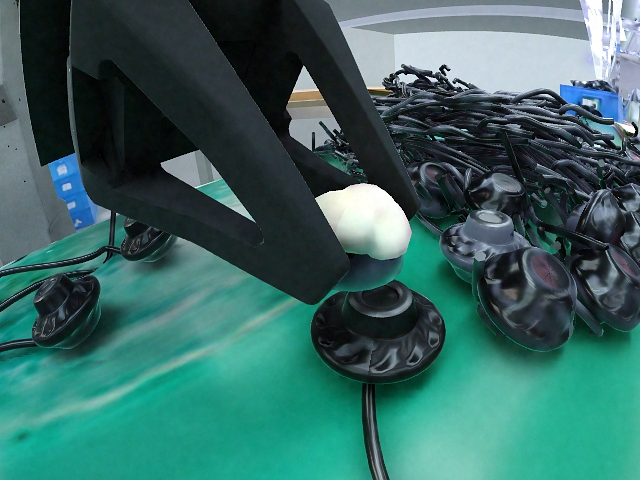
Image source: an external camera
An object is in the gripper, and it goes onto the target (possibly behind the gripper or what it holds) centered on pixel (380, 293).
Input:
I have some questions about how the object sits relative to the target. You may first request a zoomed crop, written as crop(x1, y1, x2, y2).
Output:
crop(240, 150, 460, 370)
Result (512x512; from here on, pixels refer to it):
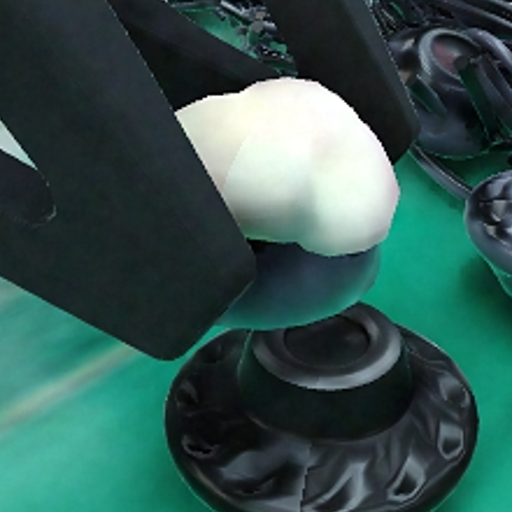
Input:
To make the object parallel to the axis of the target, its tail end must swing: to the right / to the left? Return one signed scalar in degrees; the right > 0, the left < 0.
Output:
1
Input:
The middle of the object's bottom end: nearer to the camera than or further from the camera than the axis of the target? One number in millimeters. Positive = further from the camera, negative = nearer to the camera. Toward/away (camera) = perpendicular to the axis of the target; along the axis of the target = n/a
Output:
-4.1
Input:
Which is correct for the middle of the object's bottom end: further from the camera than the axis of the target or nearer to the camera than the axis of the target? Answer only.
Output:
Nearer
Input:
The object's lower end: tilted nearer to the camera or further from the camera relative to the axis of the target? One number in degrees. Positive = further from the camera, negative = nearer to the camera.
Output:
-1
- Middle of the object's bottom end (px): (261, 257)
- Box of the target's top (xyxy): [249, 290, 403, 386]
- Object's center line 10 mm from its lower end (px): (258, 170)
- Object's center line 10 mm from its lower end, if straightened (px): (259, 170)
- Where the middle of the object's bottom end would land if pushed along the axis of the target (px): (262, 355)
